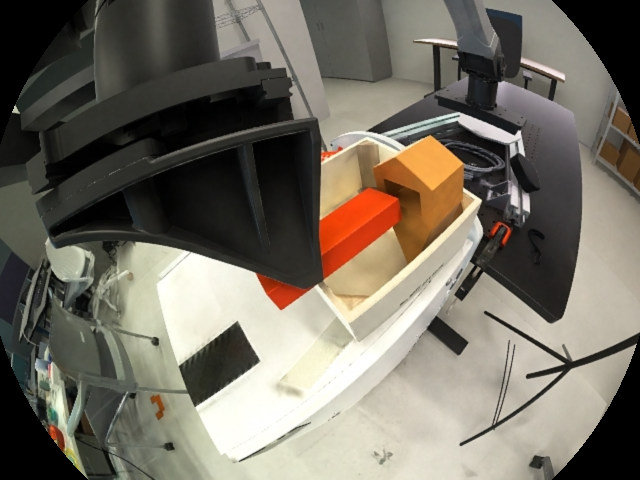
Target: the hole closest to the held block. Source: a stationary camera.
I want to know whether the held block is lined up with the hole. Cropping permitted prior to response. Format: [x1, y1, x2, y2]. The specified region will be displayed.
[270, 140, 420, 290]
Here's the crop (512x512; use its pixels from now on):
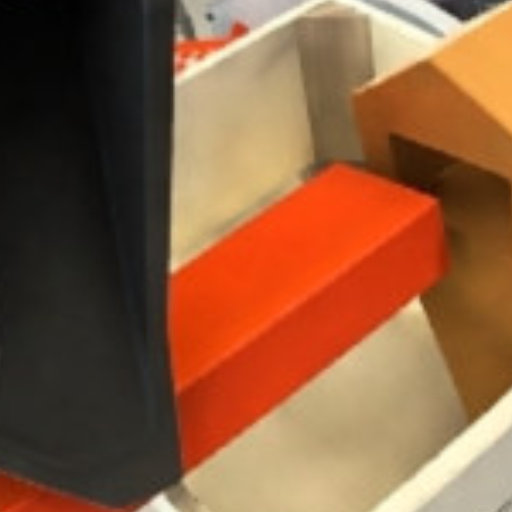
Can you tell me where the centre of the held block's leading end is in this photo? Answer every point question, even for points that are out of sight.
(394, 212)
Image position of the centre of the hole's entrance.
(451, 193)
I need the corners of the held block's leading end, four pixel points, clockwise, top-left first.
(337, 160), (440, 197), (453, 269), (355, 225)
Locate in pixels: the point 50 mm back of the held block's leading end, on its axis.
(183, 365)
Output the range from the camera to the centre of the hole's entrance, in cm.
14.5 cm
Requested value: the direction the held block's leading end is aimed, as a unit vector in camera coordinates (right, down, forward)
[0.80, -0.56, 0.21]
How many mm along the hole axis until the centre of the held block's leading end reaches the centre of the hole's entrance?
6.0 mm
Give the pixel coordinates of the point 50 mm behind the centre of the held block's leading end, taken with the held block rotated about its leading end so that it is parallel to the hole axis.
(185, 368)
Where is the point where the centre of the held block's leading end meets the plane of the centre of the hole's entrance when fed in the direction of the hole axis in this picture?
(415, 196)
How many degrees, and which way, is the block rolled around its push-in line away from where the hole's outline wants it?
4° counterclockwise.
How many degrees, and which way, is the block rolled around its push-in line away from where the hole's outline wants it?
4° counterclockwise.
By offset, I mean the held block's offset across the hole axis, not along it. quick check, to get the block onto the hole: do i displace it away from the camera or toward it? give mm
toward the camera, 10.7 mm
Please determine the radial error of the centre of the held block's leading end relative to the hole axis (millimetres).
11.3 mm
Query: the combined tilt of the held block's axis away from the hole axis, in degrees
1°
